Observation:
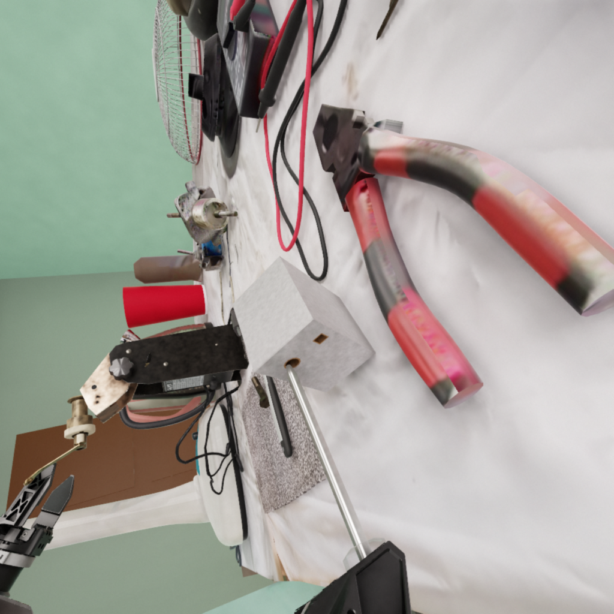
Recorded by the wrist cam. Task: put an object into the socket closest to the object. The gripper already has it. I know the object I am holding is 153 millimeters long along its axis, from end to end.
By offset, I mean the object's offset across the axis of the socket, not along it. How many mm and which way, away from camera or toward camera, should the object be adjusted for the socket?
3 mm away from the camera.

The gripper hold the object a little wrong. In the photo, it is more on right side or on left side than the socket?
Left side

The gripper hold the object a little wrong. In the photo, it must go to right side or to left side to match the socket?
Right side

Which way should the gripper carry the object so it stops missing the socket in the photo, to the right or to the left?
It should carry it to the right.
